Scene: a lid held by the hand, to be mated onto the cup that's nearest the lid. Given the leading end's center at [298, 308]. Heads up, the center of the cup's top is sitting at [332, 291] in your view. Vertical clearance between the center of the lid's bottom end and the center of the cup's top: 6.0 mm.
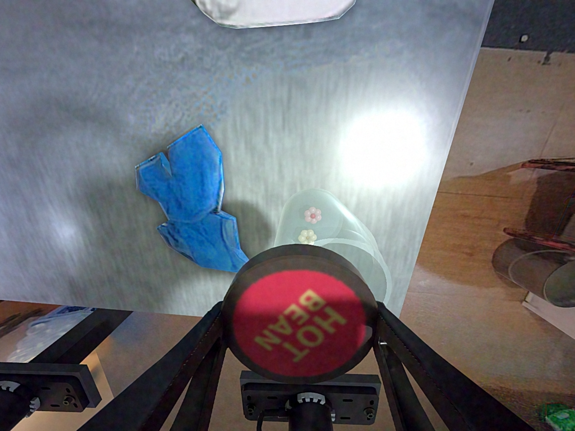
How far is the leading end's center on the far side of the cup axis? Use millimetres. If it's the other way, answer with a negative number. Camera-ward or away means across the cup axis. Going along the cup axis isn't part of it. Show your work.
Leading end at [298, 308], cup at [332, 291]
Gap along the axis ≈ 6.0 mm
Pushed straight on, it lands at [297, 300]
Its miss has a component of 5.6 px to the far side
Scale that way ≈ 1.58 px/mm
Offset = 5.6 / 1.58 = 3.5 mm
So: 3.5
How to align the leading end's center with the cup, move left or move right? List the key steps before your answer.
Leading end at [298, 308], cup at [332, 291]
Gap along the axis ≈ 6.0 mm
Pushed straight on, it lands at [297, 300]
Its miss has a component of 35.5 px left
Scale that way ≈ 1.91 px/mm
Offset = 35.5 / 1.91 = 18.6 mm
So: right
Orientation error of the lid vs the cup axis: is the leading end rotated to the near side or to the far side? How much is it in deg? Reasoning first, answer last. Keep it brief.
Leading end at [298, 308]
10 mm back along its center line: [298, 325]
If it were straight, that would be at [298, 325]
The difference has a component of 0.4 px to the near side
At about 1.75 px/mm, that's 0.4 / 1.75 = 0.2 mm
Its tail end leans asin(0.2 / 10) = 1° that way, so its leading end points to the far side
So: 1° to the far side
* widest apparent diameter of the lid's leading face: 143 px
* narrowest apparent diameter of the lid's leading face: 118 px
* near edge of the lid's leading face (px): [286, 244]
